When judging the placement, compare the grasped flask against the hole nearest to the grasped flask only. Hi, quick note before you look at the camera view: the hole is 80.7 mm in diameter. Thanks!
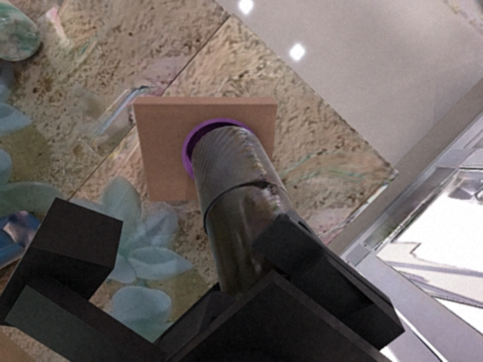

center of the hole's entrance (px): [221, 156]
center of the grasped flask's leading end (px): [227, 158]
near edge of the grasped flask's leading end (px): [223, 126]
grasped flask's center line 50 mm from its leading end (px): [237, 186]
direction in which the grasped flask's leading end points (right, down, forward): [-0.23, -0.59, 0.77]
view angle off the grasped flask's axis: 34°

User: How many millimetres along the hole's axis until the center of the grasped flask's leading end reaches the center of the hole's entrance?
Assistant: Unclear from this far: probably 0 to 20 mm. A closer look would help.
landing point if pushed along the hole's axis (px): [227, 155]

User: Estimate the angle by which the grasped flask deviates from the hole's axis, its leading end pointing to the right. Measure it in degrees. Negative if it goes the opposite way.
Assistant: -6

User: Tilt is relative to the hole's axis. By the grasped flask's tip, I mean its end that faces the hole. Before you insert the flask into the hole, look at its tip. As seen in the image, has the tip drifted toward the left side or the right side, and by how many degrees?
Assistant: The left side, 6 degrees

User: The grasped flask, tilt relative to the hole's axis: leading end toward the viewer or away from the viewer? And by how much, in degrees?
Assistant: toward, 7°

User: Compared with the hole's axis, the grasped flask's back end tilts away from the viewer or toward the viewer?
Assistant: away

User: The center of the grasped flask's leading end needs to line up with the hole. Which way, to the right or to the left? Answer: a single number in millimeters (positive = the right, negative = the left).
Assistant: -6.0
